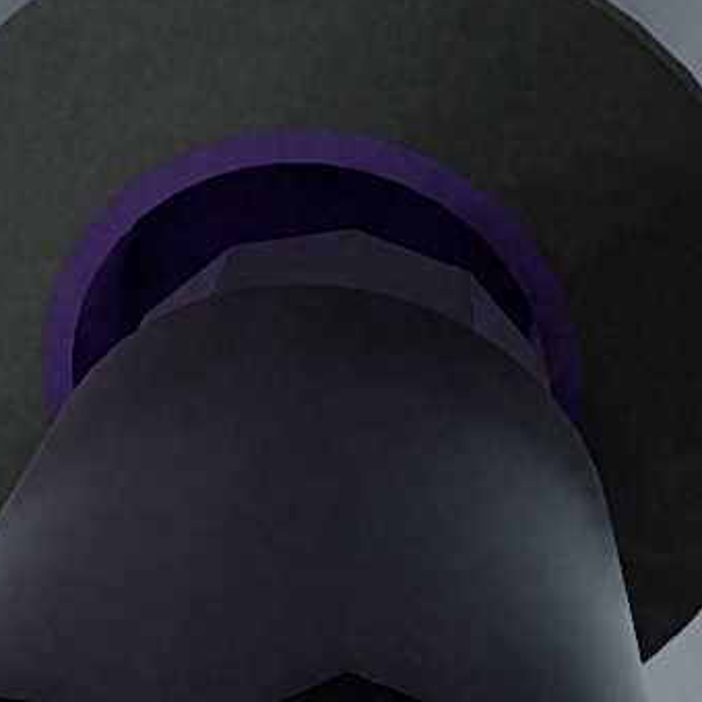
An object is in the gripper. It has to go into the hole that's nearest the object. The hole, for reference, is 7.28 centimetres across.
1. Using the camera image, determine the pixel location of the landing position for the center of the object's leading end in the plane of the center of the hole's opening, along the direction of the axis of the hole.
(336, 396)
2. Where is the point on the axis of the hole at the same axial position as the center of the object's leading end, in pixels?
(290, 431)
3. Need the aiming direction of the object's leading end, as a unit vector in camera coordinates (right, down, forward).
[0.21, -0.38, 0.90]
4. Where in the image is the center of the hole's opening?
(300, 389)
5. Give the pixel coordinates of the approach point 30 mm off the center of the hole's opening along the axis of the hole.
(278, 482)
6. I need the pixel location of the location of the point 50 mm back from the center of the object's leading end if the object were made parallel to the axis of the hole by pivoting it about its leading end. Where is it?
(292, 643)
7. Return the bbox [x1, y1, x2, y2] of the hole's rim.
[71, 163, 545, 588]
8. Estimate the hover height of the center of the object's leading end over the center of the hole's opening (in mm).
14.5 mm
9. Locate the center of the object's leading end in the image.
(329, 438)
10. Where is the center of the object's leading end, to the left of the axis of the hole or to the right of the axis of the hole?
right
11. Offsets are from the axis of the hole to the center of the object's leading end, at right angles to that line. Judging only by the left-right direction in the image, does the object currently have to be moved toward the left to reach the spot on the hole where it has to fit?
Yes
